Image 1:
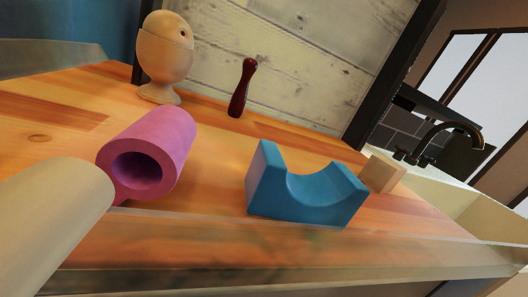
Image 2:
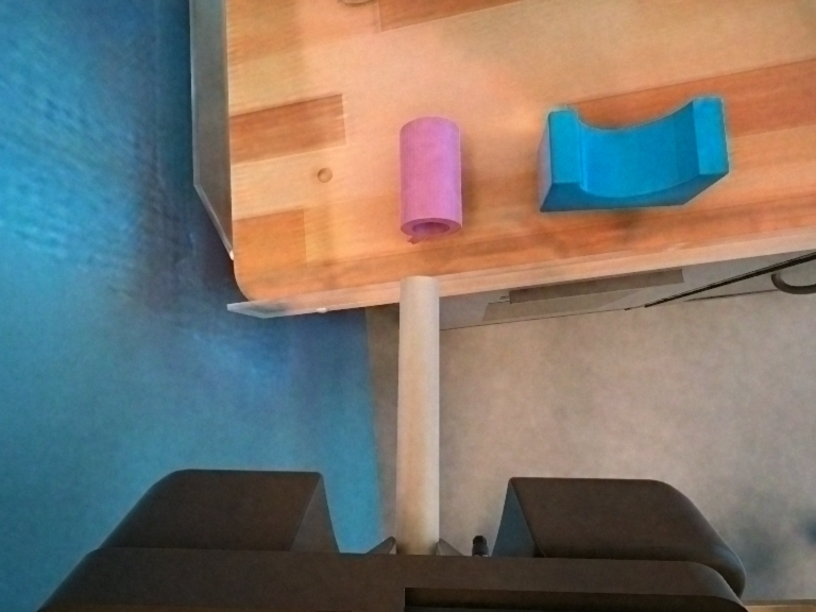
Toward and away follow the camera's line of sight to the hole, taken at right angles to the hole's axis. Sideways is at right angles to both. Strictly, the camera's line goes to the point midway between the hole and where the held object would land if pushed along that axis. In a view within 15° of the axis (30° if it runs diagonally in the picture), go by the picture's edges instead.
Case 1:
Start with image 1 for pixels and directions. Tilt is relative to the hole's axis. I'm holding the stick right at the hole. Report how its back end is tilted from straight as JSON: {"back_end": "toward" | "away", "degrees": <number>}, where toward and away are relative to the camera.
{"back_end": "toward", "degrees": 2}
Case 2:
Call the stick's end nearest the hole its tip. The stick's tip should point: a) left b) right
a
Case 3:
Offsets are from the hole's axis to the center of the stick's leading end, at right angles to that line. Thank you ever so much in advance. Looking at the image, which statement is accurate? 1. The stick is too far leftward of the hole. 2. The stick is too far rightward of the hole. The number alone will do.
1
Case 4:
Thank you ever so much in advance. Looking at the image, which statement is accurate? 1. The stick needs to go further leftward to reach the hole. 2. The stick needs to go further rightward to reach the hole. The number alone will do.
2
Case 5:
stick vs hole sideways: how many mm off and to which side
8.3 mm, left
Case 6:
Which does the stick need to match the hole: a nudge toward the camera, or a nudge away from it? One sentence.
It needs a nudge away from the camera.
